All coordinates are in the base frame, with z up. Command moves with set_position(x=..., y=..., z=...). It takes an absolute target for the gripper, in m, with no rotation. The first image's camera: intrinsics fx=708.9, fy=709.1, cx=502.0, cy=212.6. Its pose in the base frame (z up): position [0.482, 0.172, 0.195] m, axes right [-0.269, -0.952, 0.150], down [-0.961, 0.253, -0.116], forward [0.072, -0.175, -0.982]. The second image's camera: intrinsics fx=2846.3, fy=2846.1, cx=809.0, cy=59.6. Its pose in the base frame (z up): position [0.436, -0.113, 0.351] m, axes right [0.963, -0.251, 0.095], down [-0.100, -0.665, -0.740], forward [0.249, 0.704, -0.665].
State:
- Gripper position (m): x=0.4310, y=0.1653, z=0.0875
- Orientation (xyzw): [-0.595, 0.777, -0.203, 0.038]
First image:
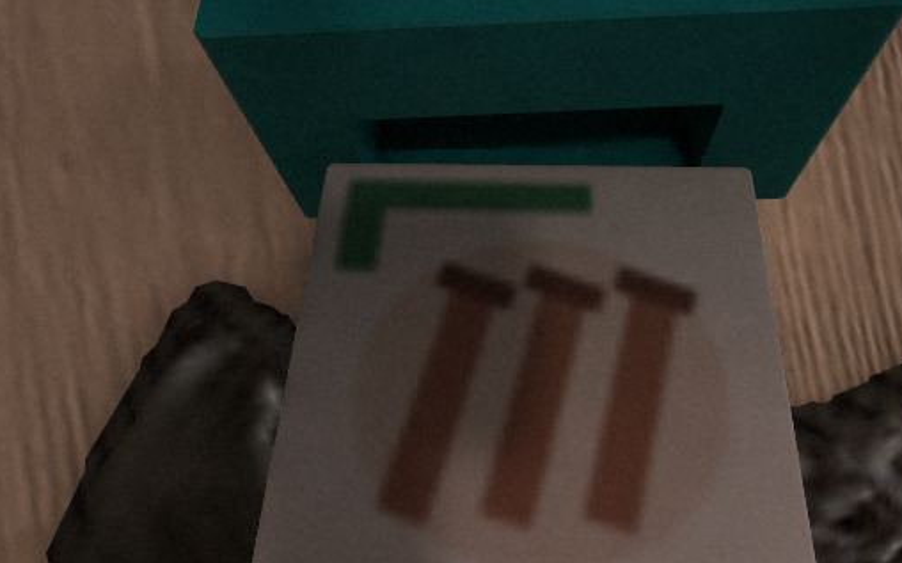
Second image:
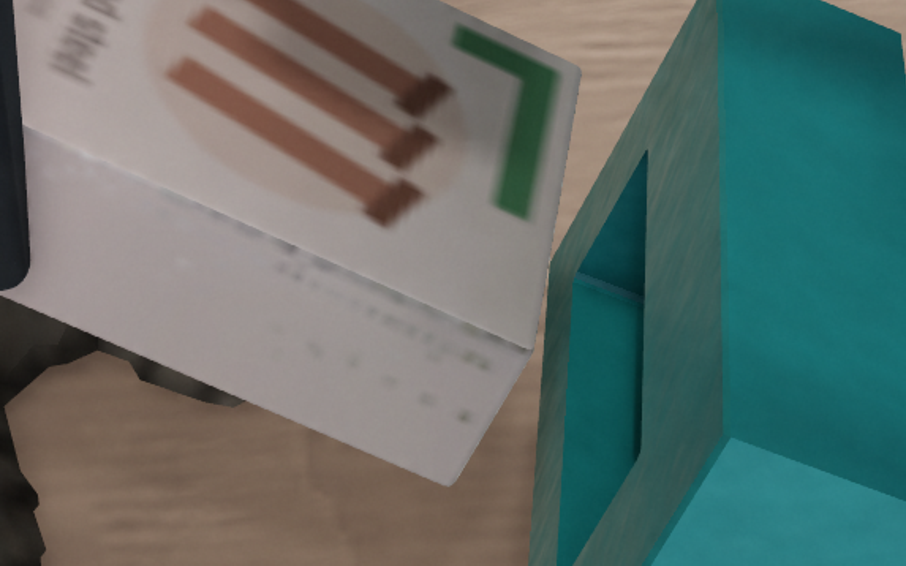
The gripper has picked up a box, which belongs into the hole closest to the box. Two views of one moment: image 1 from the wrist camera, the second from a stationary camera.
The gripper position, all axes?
x=0.4310, y=0.1653, z=0.0875
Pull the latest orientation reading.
[-0.595, 0.777, -0.203, 0.038]
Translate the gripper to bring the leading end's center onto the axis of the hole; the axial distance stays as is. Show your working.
Now at x=0.4310, y=0.1653, z=0.0875
Move by x=-0.0037, y=-0.0011, z=-0.0081
x: 0.4310 - 0.0037 = 0.4273
y: 0.1653 - 0.0011 = 0.1642
z: 0.0875 - 0.0081 = 0.0794
Final answer: set_position(x=0.4273, y=0.1642, z=0.0794)
